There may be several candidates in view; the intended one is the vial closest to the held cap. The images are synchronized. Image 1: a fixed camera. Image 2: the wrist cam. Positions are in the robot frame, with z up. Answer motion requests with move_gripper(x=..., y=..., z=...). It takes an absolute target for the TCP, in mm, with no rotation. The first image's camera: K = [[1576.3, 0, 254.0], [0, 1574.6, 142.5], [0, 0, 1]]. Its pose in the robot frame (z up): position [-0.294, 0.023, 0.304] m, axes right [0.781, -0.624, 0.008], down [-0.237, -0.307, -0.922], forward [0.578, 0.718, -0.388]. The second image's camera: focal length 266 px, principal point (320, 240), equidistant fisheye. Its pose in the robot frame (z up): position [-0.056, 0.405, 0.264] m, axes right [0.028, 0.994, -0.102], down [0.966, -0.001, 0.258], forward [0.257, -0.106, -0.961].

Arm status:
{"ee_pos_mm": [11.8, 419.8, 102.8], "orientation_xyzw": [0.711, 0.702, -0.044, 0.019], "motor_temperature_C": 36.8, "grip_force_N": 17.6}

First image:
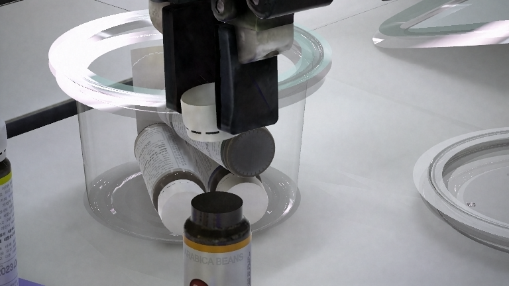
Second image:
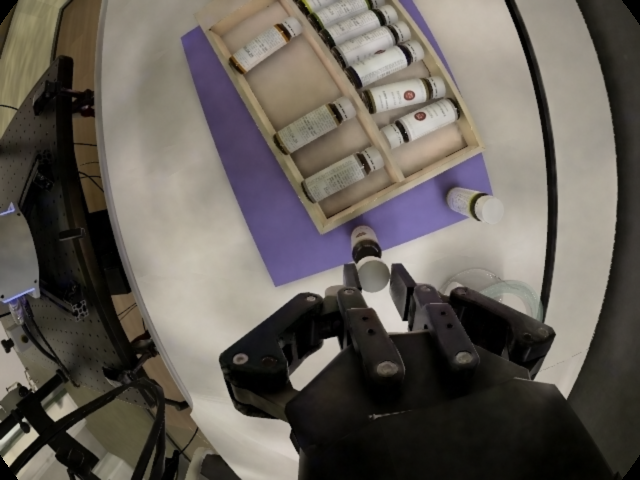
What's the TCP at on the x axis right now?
11.8

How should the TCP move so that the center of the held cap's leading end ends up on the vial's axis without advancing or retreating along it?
move_gripper(x=12.0, y=420.1, z=102.8)

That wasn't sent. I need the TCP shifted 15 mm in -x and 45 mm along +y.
move_gripper(x=-3.2, y=464.8, z=102.8)
